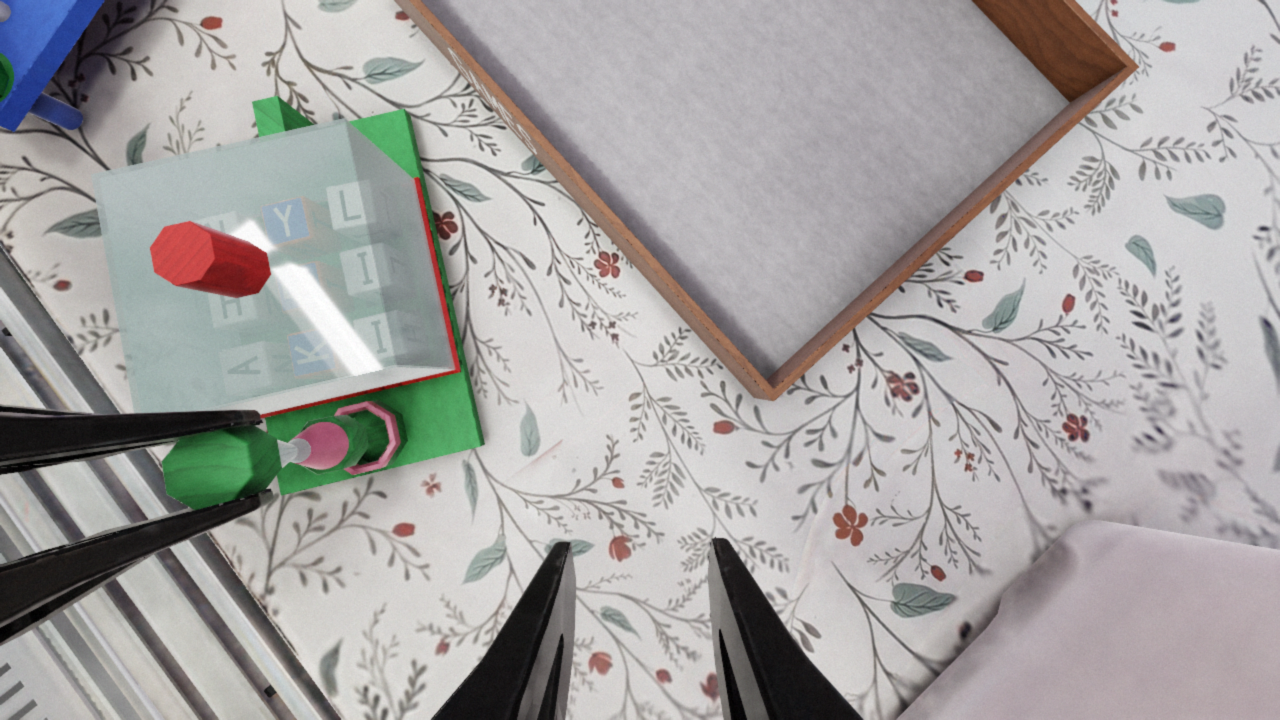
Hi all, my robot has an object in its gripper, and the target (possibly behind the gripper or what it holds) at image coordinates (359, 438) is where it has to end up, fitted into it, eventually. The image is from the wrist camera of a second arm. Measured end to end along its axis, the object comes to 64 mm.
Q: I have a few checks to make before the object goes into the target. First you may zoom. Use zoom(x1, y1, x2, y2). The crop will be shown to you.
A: zoom(60, 170, 520, 630)
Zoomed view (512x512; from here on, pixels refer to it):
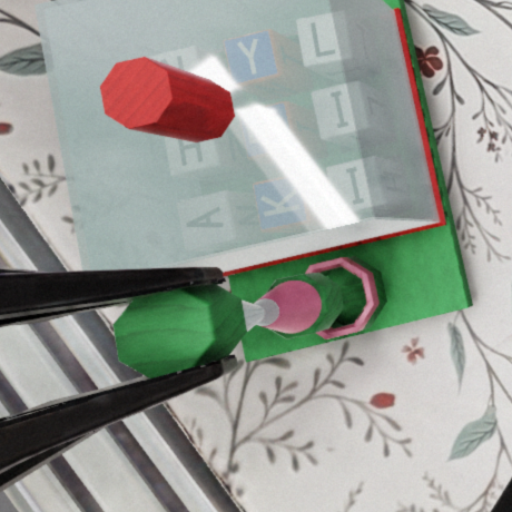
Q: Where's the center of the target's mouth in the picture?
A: (333, 298)
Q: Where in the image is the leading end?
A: (312, 302)
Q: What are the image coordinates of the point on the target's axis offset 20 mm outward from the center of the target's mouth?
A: (296, 306)
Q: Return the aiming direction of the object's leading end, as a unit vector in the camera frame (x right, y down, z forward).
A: [-0.14, 0.08, 0.99]
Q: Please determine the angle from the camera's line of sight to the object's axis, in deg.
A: 28
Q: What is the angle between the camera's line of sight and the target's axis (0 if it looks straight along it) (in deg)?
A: 35
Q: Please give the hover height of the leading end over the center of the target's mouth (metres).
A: 0.015
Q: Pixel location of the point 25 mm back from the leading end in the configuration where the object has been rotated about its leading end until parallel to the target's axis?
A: (257, 314)
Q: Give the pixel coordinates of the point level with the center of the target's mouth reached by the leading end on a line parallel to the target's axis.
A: (338, 297)
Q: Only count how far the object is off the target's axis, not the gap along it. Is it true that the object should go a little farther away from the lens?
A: Yes
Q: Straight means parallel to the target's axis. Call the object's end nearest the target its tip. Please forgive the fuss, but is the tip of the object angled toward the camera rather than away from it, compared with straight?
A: No
